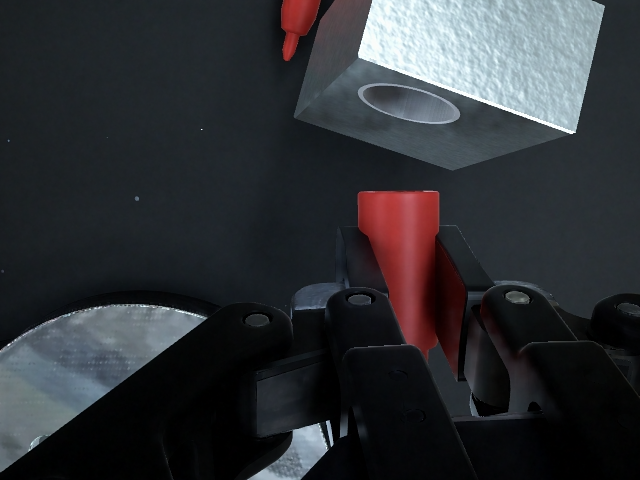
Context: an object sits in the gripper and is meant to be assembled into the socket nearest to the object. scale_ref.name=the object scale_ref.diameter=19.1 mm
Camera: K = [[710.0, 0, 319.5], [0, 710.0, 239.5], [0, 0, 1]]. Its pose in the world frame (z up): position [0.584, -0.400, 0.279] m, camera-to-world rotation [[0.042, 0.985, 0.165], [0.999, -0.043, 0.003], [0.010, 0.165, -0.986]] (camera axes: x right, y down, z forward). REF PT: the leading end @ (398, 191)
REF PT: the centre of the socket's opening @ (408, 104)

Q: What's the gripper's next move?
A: Swing the object's tail end 15° left and 12° to the near side, pivoting on its leading end. Shift the object 2.9 mm left and 4.3 mm to the far side. Then slide it straight in.

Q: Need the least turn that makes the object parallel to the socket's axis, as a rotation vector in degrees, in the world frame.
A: [1, -11, -16]

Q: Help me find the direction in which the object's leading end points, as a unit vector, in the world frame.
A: [-1.00, 0.03, -0.08]

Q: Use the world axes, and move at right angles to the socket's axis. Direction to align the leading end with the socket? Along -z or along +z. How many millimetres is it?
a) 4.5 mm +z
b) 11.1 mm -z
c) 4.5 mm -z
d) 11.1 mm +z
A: c

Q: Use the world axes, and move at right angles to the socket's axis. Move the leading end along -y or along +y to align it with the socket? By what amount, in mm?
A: -y, 2.5 mm

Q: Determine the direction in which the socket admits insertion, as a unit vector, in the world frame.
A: [-0.92, 0.30, -0.26]
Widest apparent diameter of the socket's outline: 94 px
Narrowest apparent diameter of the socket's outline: 30 px
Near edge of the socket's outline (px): (412, 89)
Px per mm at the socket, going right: 4.1
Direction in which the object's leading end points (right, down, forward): [-0.01, -1.00, -0.09]
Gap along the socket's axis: 22.5 mm
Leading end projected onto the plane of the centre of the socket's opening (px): (421, 101)
